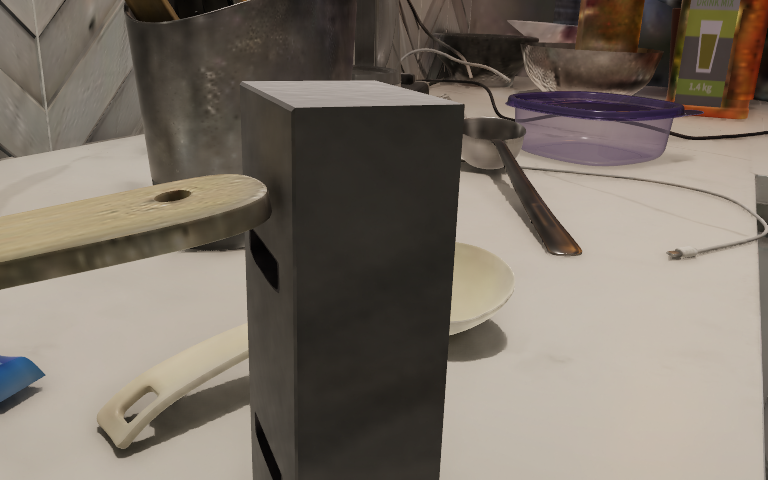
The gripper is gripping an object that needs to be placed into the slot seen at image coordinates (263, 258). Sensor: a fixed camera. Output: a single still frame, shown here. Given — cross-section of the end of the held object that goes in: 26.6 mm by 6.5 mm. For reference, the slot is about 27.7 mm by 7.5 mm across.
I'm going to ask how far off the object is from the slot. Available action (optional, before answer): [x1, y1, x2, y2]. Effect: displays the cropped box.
[40, 20, 370, 350]
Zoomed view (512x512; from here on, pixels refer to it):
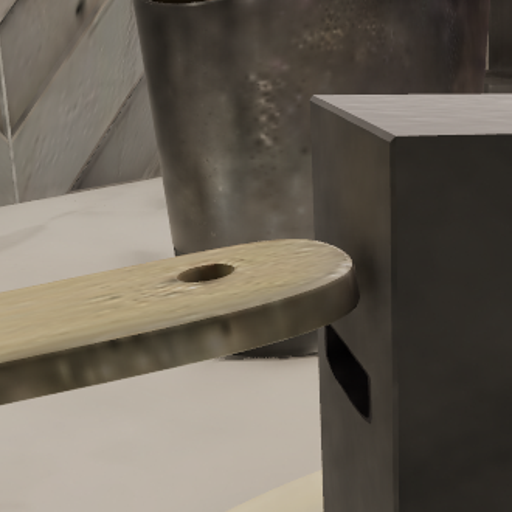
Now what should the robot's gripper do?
Tilt the object's tail end 9 degrees toward the top of the picture, pivoting on its leading end. Shift the object 13.9 mm toward the bottom of the picture and 16.2 mm to the far side. Then push it straight in.
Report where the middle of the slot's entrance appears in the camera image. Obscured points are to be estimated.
(346, 369)
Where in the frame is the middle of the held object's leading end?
(350, 270)
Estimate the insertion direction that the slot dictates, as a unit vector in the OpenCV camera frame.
[0.92, -0.09, 0.37]
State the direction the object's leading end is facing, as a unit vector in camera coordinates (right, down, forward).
[0.89, -0.25, 0.37]
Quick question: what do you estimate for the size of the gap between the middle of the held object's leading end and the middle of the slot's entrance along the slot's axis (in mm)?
1.6
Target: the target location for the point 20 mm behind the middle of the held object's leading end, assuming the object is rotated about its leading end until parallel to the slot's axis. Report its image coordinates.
(195, 281)
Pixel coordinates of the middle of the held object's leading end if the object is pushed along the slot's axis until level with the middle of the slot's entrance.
(361, 270)
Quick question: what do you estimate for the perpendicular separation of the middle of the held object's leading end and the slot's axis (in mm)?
21.4
